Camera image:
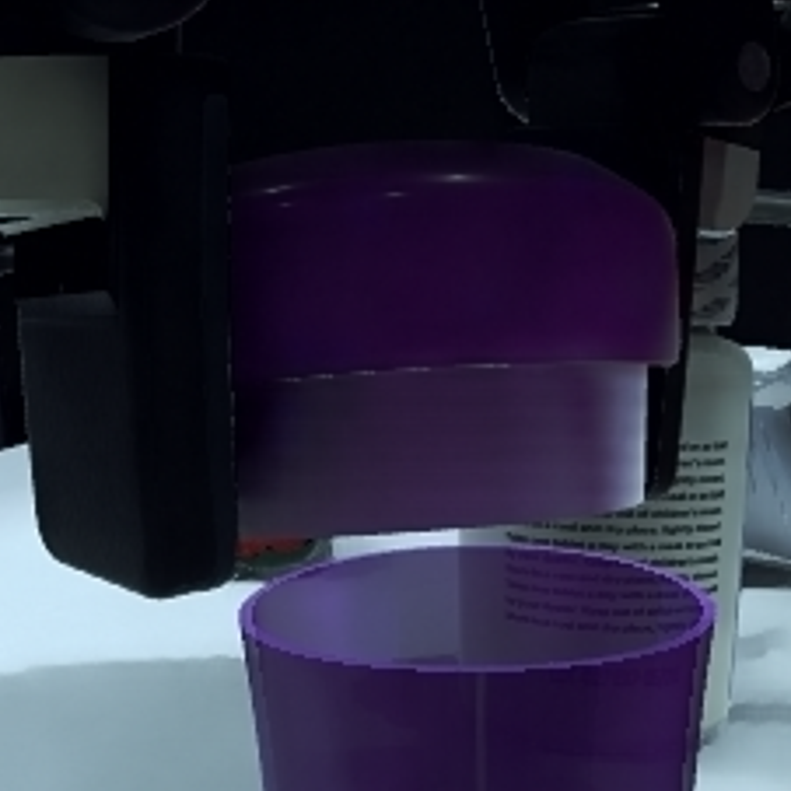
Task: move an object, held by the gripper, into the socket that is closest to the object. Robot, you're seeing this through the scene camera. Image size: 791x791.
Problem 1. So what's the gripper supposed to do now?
Swing the object's top 4 degrees toward the viewer, pivoting on its lower end. Shift the object 6.0 mm to the right and 4.8 mm away from the viewer. Then slide it straight in.
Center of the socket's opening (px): (476, 595)
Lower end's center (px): (406, 500)
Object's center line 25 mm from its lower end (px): (386, 216)
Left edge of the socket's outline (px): (253, 604)
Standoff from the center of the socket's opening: 10.1 mm
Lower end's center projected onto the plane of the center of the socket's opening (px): (410, 611)
